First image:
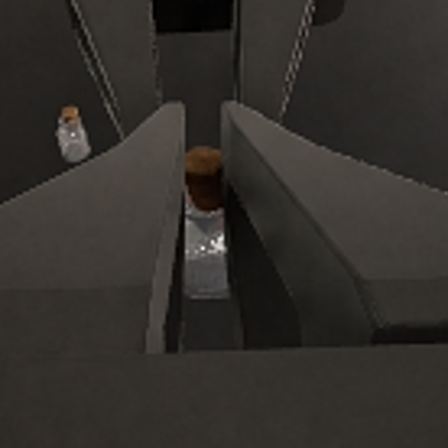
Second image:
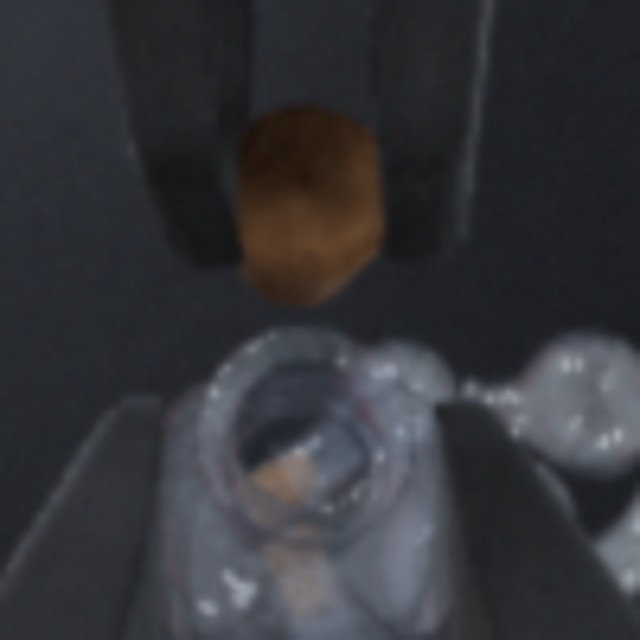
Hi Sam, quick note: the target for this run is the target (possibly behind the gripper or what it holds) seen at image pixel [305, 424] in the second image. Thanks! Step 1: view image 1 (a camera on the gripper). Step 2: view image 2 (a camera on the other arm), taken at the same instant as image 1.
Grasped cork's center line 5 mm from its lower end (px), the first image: [205, 182]
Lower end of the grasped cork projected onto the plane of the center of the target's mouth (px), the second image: [290, 292]
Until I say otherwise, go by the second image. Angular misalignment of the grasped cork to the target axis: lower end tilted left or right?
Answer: Left
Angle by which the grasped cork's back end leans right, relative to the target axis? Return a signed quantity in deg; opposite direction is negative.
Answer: 7
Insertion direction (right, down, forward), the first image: [0.03, 0.80, 0.60]
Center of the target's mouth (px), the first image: [205, 192]
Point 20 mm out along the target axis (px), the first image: [201, 107]
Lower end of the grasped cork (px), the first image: [210, 204]
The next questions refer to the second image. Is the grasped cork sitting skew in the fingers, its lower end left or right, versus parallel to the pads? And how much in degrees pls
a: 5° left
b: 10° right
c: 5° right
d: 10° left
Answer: d
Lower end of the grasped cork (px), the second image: [290, 257]
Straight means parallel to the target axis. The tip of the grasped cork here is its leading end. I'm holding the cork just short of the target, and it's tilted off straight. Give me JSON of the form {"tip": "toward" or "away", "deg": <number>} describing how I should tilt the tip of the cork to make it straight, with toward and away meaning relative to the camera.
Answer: {"tip": "toward", "deg": 4}
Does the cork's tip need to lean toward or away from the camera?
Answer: It needs to lean toward the camera.
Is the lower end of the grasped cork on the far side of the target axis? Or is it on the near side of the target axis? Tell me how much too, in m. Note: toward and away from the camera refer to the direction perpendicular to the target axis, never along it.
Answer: 0.0065 m to the far side
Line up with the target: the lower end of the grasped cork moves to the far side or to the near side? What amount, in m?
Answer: 0.0065 m to the near side
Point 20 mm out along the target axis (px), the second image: [305, 234]
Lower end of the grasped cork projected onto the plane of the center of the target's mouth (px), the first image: [210, 219]
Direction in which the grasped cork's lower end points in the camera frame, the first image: [0.15, 0.83, 0.53]
